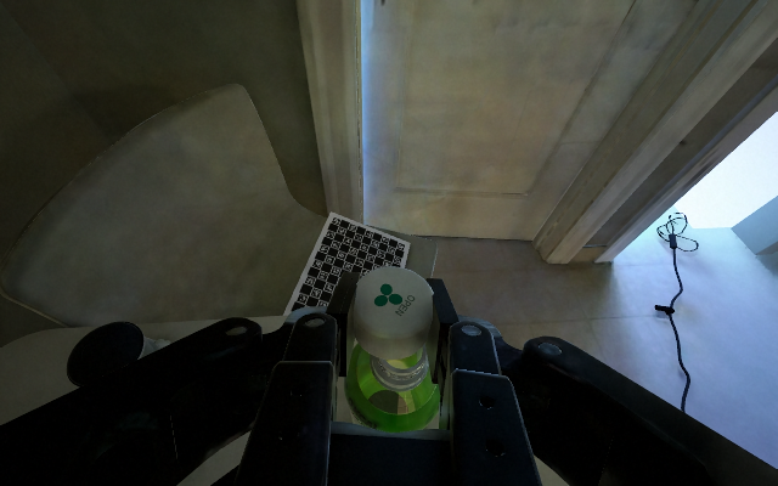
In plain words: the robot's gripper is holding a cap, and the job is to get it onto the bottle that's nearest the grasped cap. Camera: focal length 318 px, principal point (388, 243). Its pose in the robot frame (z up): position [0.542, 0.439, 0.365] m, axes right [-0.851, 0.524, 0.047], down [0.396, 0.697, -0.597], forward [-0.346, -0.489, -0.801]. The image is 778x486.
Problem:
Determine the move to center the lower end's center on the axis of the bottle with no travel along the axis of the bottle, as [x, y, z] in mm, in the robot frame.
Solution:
[-9.0, 0.2, 0.0]
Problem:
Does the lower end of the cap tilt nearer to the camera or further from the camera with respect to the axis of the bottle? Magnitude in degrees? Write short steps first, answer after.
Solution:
If it were straight, the cap would be seen about 23° from end-on
It's seen about 29° from end-on
Its top leans 29 - 23 = 6° further from the camera, so its lower end points nearer to the camera
Answer: Nearer, 6°
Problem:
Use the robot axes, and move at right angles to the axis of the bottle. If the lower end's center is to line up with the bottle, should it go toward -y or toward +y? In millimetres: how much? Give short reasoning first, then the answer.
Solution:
Move to the right ≈ 6.7 mm, along [-0.73, 0.68, 0.00]
Move further from the camera ≈ 6.0 mm, along [-0.68, -0.73, 0.00]
y: 6.7 × 0.68 + 6.0 × -0.73 = 0.2 mm
Answer: +y, 0.2 mm
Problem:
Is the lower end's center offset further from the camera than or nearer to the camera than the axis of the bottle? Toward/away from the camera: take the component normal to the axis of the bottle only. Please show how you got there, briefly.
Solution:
Lower end at (391, 323), bottle at (402, 347)
Gap along the axis ≈ 41.2 mm
Pushed straight on, it lands at (386, 356)
Its miss has a component of 12.1 px nearer to the camera
Scale that way ≈ 2.02 px/mm
Offset = 12.1 / 2.02 = 6.0 mm
Answer: Nearer
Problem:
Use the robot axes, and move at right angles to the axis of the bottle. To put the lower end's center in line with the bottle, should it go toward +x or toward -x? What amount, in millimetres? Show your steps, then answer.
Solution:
Move to the right ≈ 6.7 mm, along [-0.73, 0.68, 0.00]
Move further from the camera ≈ 6.0 mm, along [-0.68, -0.73, 0.00]
x: 6.7 × -0.73 + 6.0 × -0.68 = -9.0 mm
Answer: -x, 9.0 mm
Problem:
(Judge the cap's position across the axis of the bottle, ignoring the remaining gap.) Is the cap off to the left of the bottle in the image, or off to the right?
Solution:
It's off to the left.
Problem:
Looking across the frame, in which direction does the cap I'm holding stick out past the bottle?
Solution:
To the left.
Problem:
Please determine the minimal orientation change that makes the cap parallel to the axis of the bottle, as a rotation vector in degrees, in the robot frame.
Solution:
[-5, 3, 0]
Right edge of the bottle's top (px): (427, 352)
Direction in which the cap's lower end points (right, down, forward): [-0.04, 0.68, 0.73]
